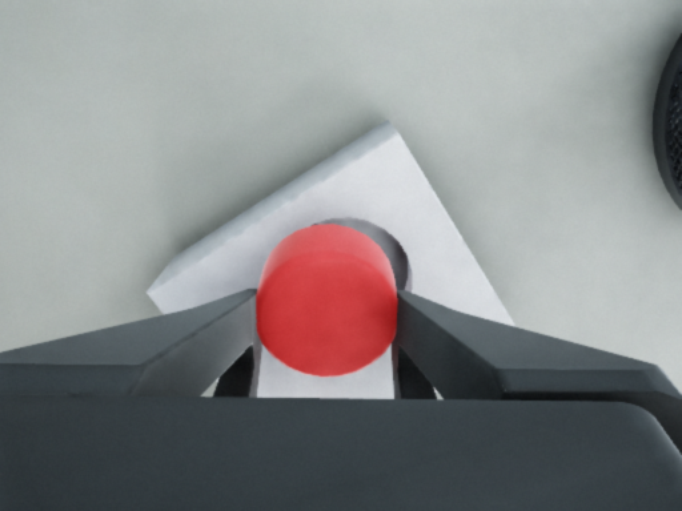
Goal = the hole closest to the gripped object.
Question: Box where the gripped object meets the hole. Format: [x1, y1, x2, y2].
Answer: [180, 150, 460, 430]
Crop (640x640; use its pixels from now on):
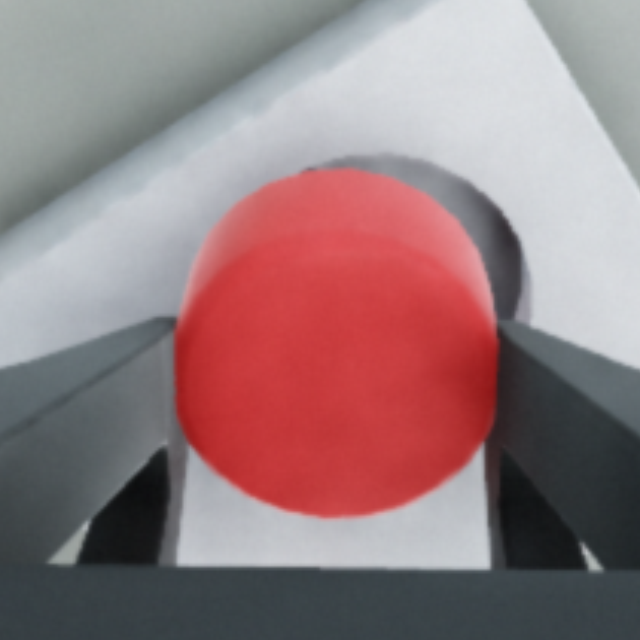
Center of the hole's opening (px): (376, 304)
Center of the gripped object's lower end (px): (338, 311)
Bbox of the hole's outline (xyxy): [219, 153, 532, 447]
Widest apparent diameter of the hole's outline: 313 px
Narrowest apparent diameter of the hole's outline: 293 px
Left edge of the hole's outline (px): (219, 305)
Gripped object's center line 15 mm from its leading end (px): (335, 385)
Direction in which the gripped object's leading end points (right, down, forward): [0.00, -0.40, 0.91]
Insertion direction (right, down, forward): [-0.01, -0.30, 0.95]
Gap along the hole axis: 11.2 mm
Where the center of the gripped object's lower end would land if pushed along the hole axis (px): (339, 274)
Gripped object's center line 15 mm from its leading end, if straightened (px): (336, 369)
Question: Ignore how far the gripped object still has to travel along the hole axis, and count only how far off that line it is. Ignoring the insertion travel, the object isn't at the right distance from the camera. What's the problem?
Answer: It's too close to the camera.
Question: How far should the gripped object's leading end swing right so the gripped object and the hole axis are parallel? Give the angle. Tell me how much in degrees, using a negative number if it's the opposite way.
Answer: 0
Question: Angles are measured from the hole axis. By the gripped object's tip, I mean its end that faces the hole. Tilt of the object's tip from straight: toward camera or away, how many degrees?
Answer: Toward, 6°
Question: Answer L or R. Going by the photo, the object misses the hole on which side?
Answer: L
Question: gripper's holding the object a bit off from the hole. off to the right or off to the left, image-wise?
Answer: to the left
